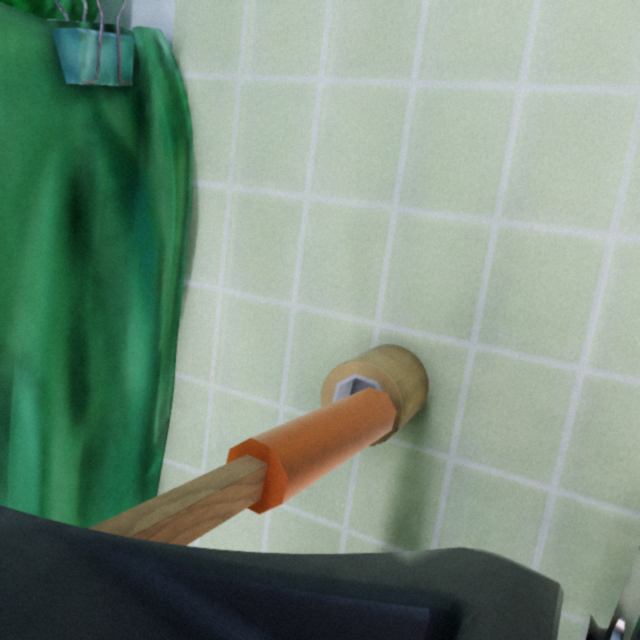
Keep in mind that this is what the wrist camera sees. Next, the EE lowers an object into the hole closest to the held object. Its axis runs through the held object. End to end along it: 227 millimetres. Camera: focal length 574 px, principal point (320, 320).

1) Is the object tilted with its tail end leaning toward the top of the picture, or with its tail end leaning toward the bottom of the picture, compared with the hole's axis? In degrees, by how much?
Up, 5 degrees
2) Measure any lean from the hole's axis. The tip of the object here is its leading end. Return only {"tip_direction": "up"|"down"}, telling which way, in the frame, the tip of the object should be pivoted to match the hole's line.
{"tip_direction": "up"}
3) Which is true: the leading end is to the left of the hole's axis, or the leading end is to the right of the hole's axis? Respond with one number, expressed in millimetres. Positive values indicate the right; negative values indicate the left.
+8.5
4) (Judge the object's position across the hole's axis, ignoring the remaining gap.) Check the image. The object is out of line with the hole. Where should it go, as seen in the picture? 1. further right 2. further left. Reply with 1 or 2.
2
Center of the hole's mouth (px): (359, 404)
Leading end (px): (372, 412)
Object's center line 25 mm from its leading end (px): (342, 428)
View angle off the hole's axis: 27 degrees
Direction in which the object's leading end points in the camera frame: [0.44, -0.05, 0.90]
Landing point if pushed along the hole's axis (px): (382, 405)
